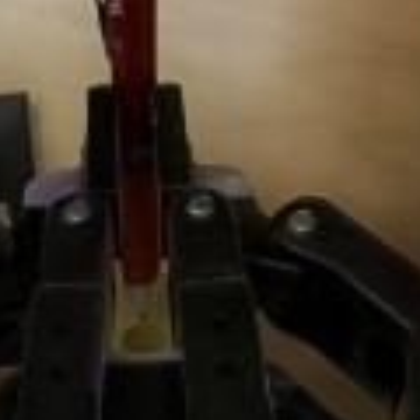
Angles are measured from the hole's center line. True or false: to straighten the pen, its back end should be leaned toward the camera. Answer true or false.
true
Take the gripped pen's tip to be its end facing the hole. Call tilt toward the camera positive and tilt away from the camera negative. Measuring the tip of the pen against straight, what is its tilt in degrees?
+14°
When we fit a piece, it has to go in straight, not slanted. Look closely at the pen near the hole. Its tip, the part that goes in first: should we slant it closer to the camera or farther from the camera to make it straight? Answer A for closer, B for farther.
B
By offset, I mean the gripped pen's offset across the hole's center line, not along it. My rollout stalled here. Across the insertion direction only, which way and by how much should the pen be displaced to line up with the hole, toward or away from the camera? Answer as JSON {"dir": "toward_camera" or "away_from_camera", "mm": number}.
{"dir": "toward_camera", "mm": 2}
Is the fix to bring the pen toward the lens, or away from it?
Toward the lens, 2 mm.
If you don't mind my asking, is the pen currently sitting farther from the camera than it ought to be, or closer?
farther
